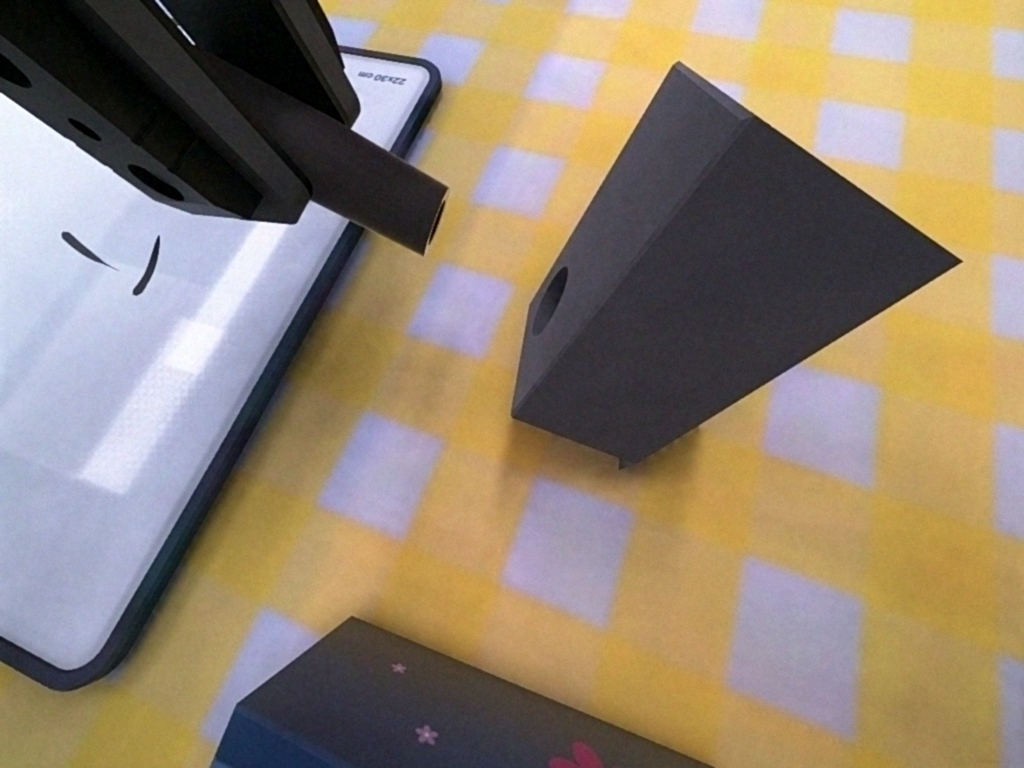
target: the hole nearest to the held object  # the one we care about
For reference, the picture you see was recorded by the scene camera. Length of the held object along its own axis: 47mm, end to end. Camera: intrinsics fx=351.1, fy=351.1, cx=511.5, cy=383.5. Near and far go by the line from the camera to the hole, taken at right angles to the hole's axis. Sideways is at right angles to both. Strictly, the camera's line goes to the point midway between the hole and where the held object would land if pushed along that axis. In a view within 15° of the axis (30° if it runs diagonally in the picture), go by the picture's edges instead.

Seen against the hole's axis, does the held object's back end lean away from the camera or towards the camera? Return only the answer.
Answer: towards
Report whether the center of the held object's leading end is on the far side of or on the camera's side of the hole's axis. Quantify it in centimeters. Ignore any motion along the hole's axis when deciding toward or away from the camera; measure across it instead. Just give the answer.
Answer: far side, 0.53 cm
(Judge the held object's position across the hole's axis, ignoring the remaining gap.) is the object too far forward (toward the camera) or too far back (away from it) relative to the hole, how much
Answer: too far back, 5.3 mm
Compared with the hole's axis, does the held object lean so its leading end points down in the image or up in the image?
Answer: down
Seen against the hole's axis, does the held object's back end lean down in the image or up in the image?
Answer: up
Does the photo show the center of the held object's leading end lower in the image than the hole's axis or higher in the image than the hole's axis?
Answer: higher
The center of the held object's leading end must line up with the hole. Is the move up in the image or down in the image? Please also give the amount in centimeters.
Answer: down, 0.48 cm
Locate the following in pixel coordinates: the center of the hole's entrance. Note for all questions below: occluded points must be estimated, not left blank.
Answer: [549, 301]
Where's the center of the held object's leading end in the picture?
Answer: [438, 223]
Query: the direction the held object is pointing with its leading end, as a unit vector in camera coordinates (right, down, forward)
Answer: [0.88, 0.36, 0.31]
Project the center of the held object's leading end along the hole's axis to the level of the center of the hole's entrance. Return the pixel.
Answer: [554, 279]
